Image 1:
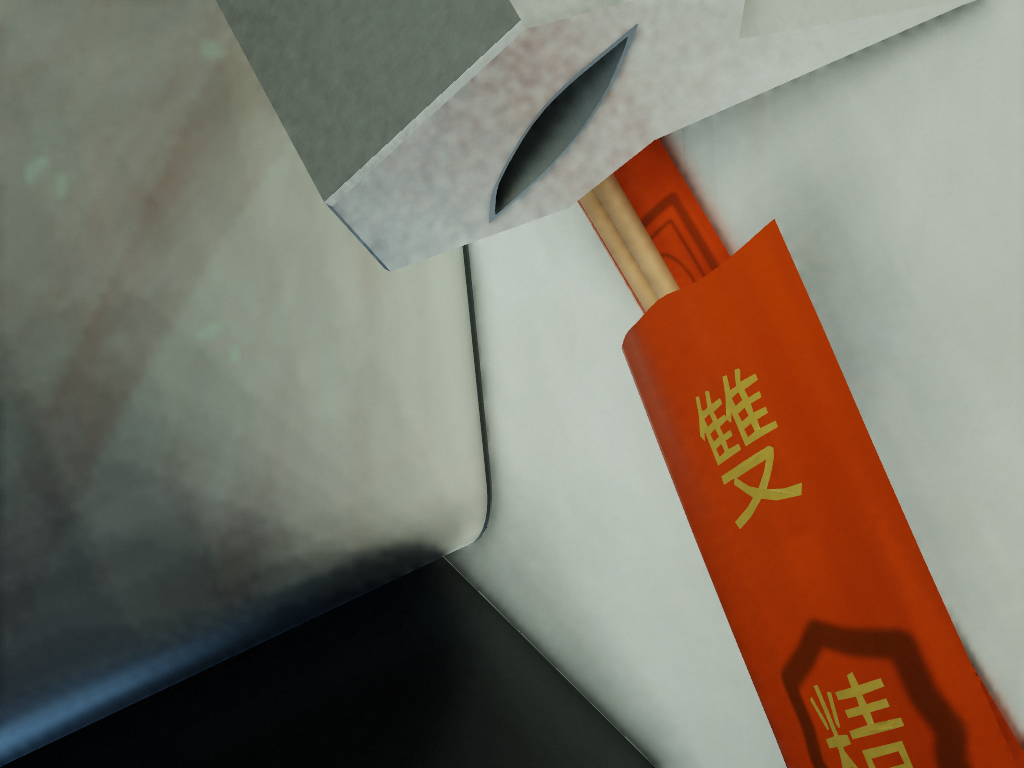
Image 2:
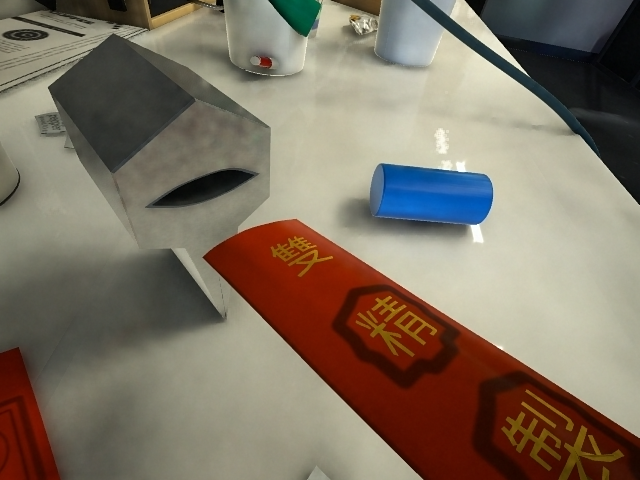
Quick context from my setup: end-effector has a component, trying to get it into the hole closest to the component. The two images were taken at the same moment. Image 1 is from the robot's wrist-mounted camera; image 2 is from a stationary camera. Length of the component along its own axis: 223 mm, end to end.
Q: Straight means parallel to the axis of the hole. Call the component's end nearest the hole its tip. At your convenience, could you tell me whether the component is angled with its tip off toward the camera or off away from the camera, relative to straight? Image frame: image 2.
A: Away
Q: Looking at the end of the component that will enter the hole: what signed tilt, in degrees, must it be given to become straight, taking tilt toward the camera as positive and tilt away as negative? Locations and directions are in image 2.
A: 9°
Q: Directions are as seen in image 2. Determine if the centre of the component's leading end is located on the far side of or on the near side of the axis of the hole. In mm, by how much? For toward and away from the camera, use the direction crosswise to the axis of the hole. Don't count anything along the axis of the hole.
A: Far side, 3.8 mm
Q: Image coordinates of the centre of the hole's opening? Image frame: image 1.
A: (551,136)
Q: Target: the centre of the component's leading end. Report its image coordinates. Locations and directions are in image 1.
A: (686,284)
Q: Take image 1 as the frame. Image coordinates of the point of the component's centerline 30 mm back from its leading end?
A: (816,599)
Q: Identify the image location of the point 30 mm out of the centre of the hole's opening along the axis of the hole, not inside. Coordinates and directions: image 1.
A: (714,414)
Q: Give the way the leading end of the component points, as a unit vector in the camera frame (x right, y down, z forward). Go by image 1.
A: [-0.33, -0.91, 0.27]
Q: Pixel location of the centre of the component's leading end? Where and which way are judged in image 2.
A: (252,234)
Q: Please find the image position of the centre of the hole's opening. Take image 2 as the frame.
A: (208,187)
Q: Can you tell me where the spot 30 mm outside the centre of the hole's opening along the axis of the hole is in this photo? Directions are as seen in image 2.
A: (274,256)
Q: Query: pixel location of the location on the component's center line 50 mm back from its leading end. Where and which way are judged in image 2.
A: (422,369)
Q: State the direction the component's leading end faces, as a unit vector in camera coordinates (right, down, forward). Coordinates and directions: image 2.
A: [-0.67, -0.45, 0.59]
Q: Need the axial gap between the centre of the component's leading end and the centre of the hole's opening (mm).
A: 18.5 mm
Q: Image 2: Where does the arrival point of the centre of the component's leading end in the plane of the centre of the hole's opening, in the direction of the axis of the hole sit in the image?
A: (214,196)
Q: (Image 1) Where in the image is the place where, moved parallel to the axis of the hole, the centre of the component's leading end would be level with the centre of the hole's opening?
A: (587,117)
